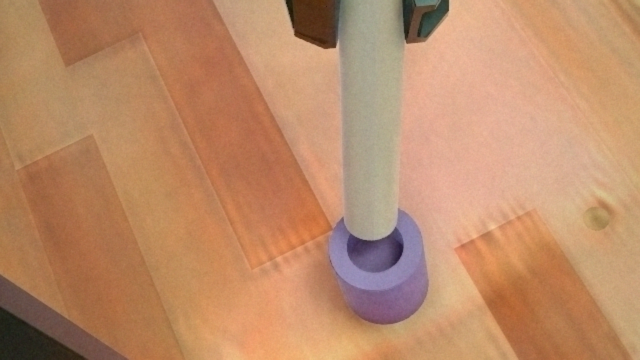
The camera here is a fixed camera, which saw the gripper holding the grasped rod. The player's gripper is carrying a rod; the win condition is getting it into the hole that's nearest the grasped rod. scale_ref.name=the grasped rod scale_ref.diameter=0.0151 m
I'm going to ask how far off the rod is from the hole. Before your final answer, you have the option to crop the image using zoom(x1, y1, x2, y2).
zoom(230, 70, 490, 330)
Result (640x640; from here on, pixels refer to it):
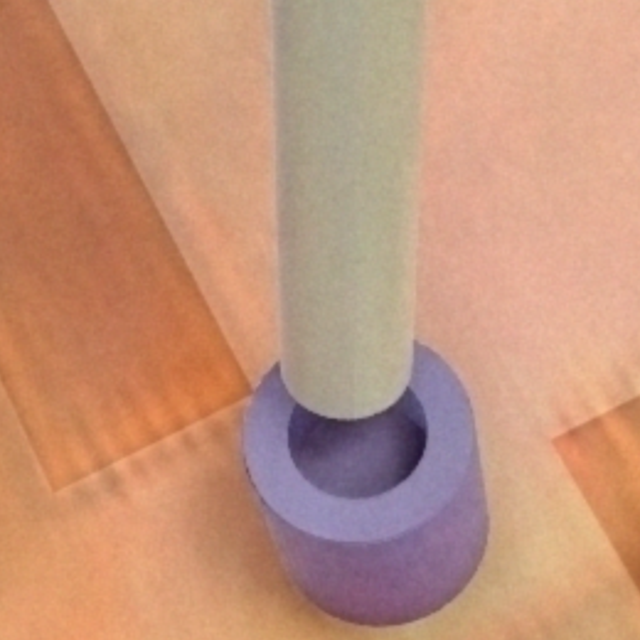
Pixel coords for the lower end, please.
x=346, y=367
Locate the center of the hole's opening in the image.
x=357, y=432
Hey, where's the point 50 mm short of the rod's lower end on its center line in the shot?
x=347, y=68
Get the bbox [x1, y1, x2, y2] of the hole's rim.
[287, 367, 427, 498]
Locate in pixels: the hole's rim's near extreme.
x=374, y=496
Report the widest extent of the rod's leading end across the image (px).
131 px
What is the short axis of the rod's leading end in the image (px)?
105 px
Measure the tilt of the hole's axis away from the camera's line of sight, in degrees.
23°
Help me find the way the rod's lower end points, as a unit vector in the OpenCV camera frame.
[0.04, 0.63, 0.78]
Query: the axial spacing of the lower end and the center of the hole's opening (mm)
4.3 mm
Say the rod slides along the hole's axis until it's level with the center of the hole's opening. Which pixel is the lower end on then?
x=349, y=382
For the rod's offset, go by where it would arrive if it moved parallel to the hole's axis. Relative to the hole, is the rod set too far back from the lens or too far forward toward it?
Too far back from the lens, 6.4 mm.
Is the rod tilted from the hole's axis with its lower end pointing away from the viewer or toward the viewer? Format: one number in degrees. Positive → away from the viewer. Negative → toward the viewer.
-11
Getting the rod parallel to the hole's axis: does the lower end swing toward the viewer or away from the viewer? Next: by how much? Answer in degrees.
Away, 11°
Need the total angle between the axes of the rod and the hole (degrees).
14°
